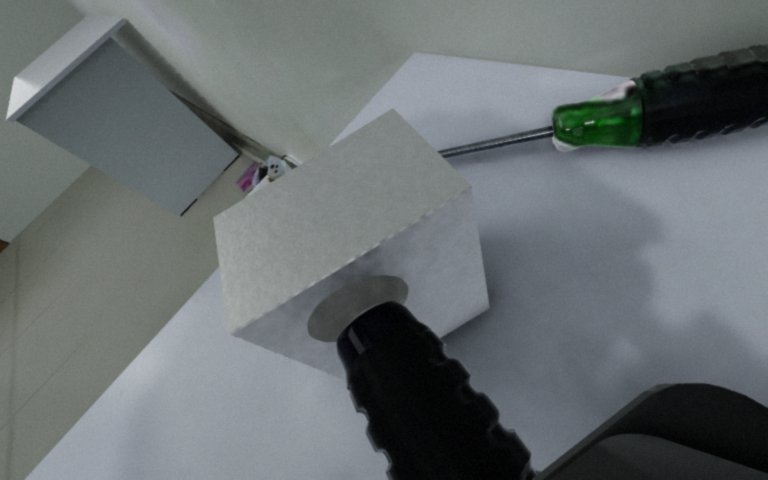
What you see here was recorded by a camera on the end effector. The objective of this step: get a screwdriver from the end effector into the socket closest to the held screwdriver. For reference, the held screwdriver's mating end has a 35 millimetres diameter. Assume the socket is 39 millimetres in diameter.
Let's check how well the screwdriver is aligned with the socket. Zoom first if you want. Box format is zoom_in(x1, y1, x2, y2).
zoom_in(160, 150, 490, 480)
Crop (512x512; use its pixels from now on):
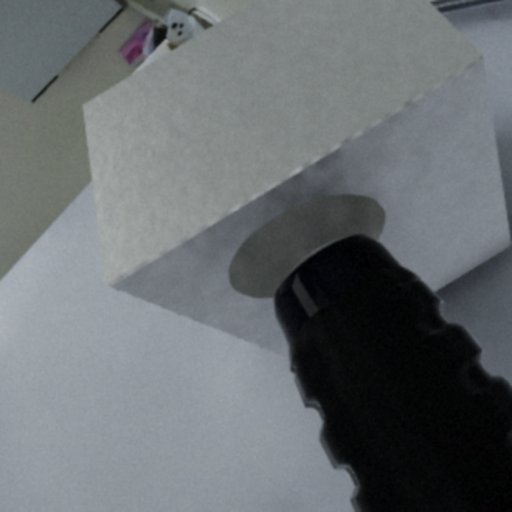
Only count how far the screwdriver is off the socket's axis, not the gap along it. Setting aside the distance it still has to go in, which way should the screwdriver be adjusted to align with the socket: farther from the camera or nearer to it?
Farther
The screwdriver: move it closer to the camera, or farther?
Farther
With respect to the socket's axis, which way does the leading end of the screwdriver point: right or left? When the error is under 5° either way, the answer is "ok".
Left
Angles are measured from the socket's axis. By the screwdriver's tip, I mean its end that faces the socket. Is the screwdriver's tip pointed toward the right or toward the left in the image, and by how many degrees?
Toward the left, 8°
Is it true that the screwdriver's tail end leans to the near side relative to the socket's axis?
No
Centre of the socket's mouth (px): [311, 250]
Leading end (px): [317, 261]
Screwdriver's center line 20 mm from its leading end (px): [368, 340]
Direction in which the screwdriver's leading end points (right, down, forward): [-0.55, -0.68, 0.48]
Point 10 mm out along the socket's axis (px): [327, 287]
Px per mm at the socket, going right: 4.3
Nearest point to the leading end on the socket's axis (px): [319, 268]
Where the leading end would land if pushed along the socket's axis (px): [309, 242]
